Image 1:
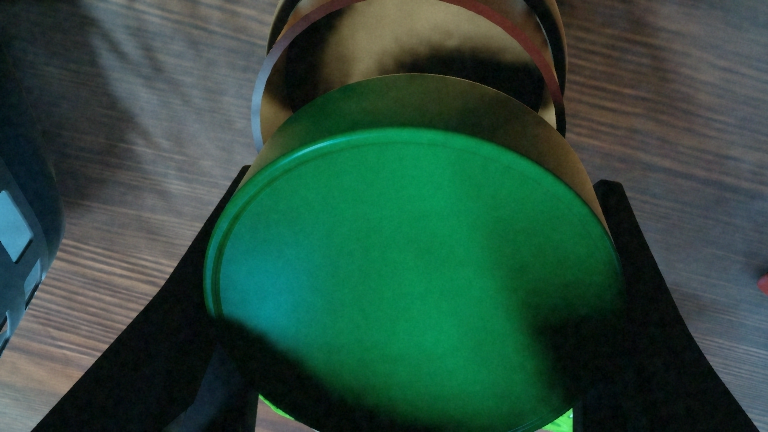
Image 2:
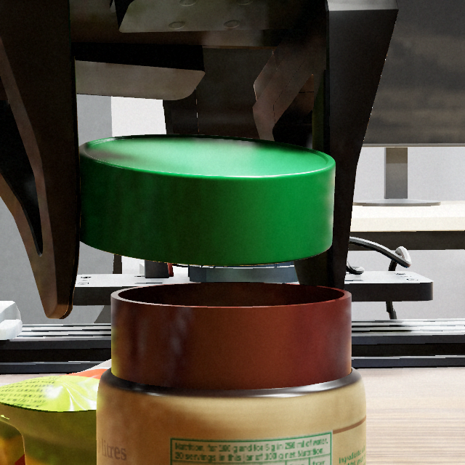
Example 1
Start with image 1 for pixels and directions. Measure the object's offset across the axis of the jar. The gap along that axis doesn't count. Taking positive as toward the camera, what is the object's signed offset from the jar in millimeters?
-13.2 mm
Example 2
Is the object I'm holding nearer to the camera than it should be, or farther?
It's farther than it should be.
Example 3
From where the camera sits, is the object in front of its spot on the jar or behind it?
behind
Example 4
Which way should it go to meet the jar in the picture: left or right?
Left
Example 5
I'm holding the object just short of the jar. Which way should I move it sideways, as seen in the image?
Left.
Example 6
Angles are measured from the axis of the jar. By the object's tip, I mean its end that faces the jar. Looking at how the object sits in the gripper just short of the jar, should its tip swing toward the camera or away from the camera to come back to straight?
Its tip should swing 9° toward the camera.
